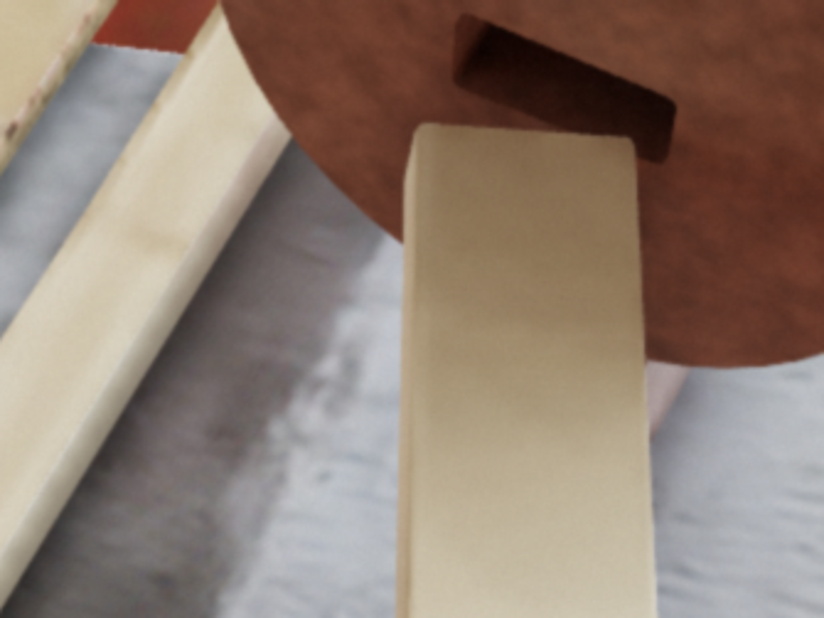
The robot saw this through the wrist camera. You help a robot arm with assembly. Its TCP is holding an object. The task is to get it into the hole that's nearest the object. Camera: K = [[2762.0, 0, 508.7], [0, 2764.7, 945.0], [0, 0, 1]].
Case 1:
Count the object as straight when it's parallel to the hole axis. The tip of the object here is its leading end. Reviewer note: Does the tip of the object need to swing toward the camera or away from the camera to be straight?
The tip needs to swing 12° toward the camera.
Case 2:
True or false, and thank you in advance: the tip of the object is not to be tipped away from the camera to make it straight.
True
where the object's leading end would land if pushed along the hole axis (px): (558, 87)
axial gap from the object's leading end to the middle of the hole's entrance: 6.7 mm
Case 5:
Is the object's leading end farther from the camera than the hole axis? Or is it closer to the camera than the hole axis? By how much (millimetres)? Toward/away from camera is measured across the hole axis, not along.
closer, 0.3 mm
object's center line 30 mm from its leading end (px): (525, 487)
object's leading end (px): (519, 152)
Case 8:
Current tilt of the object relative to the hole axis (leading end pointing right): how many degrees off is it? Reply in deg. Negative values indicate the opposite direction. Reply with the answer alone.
-24
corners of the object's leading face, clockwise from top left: (414, 110), (636, 133), (619, 193), (403, 171)
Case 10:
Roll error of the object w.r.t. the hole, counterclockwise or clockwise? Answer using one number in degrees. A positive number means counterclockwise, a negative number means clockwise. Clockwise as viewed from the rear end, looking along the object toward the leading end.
-6
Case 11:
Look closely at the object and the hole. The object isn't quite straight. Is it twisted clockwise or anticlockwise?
clockwise
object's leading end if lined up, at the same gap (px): (523, 157)
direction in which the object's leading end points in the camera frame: [-0.01, -0.90, 0.44]
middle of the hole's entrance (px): (561, 92)
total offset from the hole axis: 0.5 mm
